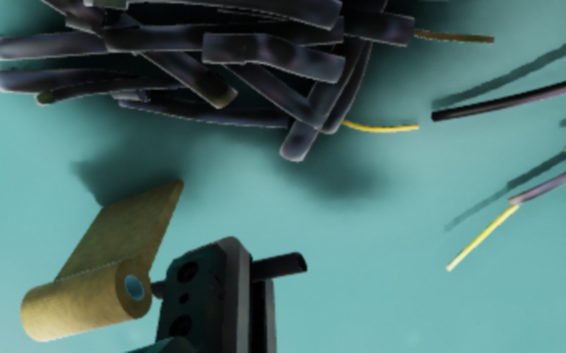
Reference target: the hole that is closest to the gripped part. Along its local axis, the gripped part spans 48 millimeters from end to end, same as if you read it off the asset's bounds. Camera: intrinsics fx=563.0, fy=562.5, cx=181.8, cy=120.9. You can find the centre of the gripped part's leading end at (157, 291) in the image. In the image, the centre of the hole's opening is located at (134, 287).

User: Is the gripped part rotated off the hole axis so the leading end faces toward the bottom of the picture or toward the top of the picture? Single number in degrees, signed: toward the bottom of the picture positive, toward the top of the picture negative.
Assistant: -3

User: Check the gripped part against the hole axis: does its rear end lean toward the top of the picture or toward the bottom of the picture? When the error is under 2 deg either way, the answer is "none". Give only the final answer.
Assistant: Down

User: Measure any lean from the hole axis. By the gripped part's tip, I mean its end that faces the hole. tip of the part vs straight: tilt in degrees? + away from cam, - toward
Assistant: +2°

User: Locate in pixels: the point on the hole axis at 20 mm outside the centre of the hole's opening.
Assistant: (186, 273)

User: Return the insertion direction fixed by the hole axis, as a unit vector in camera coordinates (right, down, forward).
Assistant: [-0.81, 0.35, 0.48]

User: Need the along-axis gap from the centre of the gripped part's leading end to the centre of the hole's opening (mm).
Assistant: 8 mm

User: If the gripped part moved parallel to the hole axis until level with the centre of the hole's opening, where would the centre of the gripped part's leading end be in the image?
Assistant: (136, 296)

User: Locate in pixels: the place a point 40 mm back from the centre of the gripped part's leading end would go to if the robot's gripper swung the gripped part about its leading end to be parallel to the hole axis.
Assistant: (274, 259)

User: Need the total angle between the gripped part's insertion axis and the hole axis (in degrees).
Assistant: 3 deg
